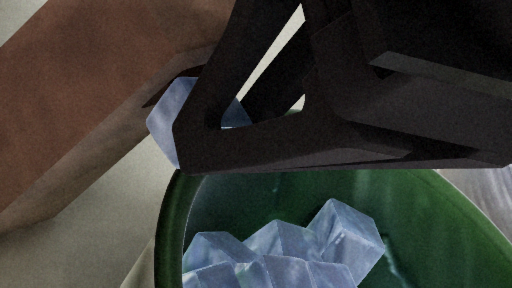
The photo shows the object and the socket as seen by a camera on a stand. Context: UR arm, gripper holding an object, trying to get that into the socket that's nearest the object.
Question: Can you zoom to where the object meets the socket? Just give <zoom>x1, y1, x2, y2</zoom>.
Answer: <zoom>70, 0, 250, 180</zoom>
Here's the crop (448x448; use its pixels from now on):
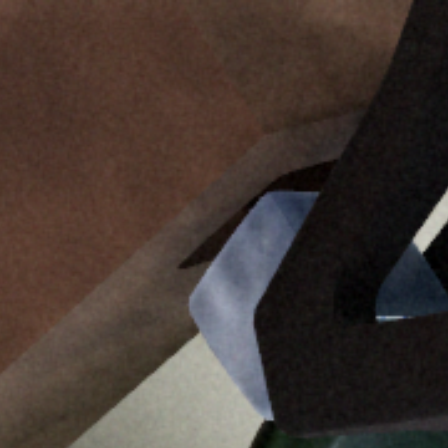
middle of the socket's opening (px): (278, 208)
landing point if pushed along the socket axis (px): (260, 213)
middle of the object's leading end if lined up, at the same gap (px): (296, 237)
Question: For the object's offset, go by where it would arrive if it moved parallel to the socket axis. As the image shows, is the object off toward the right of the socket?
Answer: No
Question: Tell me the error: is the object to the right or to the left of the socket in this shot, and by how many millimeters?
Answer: To the left, 1.8 millimeters
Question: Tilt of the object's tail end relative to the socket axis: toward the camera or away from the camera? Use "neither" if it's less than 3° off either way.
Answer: toward
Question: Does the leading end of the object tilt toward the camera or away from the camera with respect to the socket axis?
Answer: away
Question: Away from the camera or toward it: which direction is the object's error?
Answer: Toward the camera.
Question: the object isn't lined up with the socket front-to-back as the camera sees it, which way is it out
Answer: forward, toward the camera
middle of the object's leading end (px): (279, 242)
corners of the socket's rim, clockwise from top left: (168, 273), (279, 174), (387, 145), (277, 241)
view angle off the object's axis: 62°
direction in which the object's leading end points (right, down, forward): [-0.49, -0.75, 0.44]
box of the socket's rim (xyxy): [168, 145, 387, 273]
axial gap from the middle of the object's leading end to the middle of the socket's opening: 0.0036 m
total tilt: 16°
